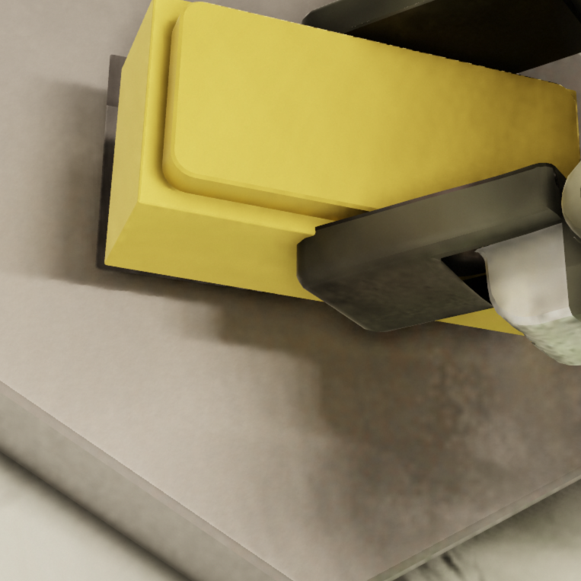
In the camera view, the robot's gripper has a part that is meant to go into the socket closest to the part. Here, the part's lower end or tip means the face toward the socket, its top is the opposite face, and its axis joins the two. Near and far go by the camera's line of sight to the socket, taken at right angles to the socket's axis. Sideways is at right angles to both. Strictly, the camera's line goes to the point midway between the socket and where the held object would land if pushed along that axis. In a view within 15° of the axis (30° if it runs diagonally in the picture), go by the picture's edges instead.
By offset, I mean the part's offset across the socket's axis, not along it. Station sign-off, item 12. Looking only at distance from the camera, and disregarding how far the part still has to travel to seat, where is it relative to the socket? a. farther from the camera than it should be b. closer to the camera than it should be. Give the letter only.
b
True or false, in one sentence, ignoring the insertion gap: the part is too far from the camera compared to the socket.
False, it is not too far from the camera.
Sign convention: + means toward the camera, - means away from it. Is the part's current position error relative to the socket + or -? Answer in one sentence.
The error is +.
